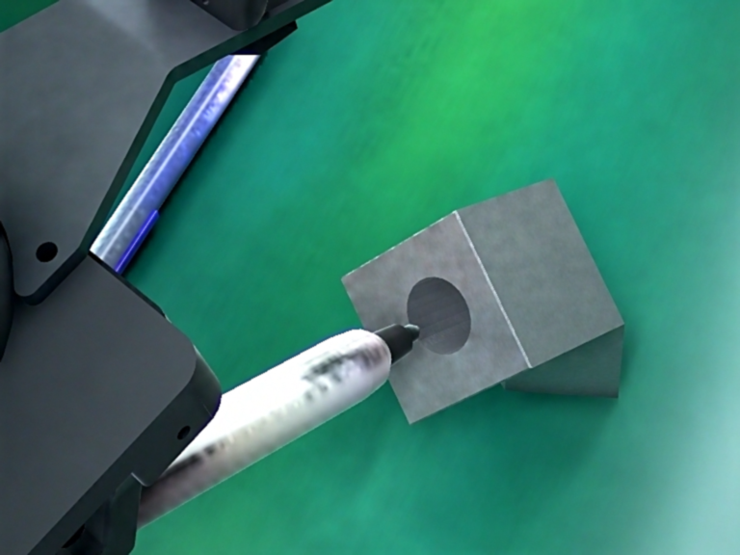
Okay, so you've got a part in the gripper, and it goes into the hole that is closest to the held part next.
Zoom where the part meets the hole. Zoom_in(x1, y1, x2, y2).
zoom_in(250, 220, 510, 480)
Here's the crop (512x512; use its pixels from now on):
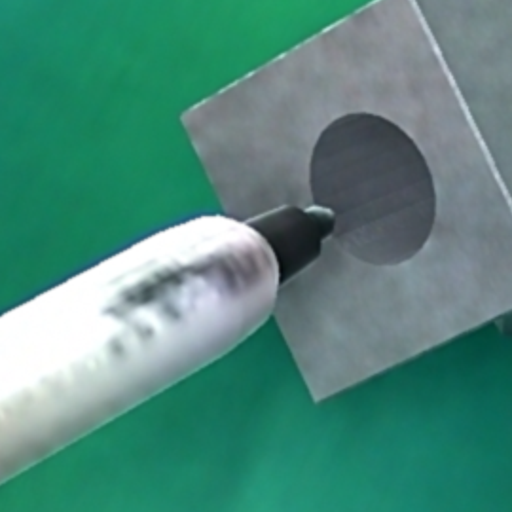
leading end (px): (330, 217)
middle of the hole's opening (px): (371, 189)
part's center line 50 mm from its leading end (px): (49, 372)
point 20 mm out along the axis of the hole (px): (271, 230)
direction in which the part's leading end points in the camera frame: [0.66, -0.33, 0.68]
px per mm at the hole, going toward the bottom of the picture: 8.0
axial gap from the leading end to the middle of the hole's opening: 6.6 mm
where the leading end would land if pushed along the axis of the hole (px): (362, 203)
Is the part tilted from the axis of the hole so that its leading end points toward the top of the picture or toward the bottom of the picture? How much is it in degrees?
up, 4.7°
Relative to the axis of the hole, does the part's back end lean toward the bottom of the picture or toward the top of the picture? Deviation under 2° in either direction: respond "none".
down
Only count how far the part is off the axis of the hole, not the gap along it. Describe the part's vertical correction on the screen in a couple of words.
Move it up
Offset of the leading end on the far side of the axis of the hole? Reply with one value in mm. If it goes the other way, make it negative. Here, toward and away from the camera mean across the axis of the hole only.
2.3
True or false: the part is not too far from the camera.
False
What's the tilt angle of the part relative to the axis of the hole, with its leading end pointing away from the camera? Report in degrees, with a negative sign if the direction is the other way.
-4.9
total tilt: 6.8°
